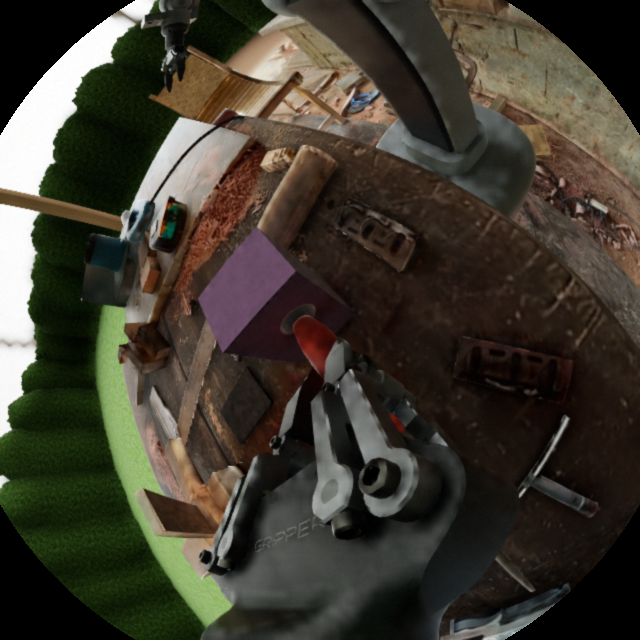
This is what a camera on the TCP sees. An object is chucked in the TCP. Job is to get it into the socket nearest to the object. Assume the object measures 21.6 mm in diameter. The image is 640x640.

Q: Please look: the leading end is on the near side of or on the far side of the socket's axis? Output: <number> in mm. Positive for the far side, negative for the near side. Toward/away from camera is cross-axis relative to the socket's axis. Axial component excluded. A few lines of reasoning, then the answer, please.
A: Leading end at [301, 323], socket at [298, 319]
Gap along the axis ≈ 0.5 mm
Pushed straight in, it lands at [301, 322]
Its miss has a component of 4.1 px to the far side
Scale that way ≈ 0.78 px/mm
Offset = 4.1 / 0.78 = 5.3 mm
=> 5.3
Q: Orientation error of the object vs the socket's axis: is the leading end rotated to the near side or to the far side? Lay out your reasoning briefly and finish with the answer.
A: Leading end at [301, 323]
10 mm back along its center line: [310, 334]
If it were straight, that would be at [310, 334]
The difference has a component of 0.4 px to the near side
At about 0.7 px/mm, that's 0.4 / 0.7 = 0.6 mm
Its rear end leans asin(0.6 / 10) = 3° that way, so its leading end points to the far side
=> far side
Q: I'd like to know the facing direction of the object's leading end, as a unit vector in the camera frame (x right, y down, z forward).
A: [-0.57, -0.65, 0.50]
